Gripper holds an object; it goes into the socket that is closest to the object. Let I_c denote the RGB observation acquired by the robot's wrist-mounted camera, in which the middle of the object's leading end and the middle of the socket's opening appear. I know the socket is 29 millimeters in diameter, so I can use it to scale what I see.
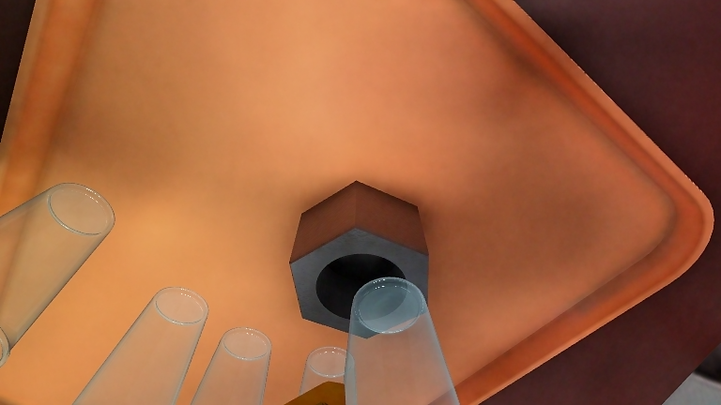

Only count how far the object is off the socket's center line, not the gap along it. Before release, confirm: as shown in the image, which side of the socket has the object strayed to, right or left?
Right
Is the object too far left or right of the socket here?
right
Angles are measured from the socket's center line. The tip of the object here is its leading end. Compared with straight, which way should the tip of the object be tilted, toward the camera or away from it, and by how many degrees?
Toward the camera, 5°
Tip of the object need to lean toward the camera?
Yes
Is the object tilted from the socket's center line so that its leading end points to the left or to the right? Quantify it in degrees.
1 degree left
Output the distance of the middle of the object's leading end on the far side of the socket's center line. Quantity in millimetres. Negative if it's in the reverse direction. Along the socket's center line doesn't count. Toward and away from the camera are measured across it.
+5.6
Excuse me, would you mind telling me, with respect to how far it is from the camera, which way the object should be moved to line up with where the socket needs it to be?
Nearer the camera
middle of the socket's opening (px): (361, 289)
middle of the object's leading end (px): (388, 306)
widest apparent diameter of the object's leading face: 74 px
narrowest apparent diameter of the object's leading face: 57 px
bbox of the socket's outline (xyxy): [315, 253, 407, 320]
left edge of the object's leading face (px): (351, 307)
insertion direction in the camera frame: [0.00, -0.52, 0.85]
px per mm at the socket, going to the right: 3.1
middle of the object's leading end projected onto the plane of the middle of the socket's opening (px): (388, 301)
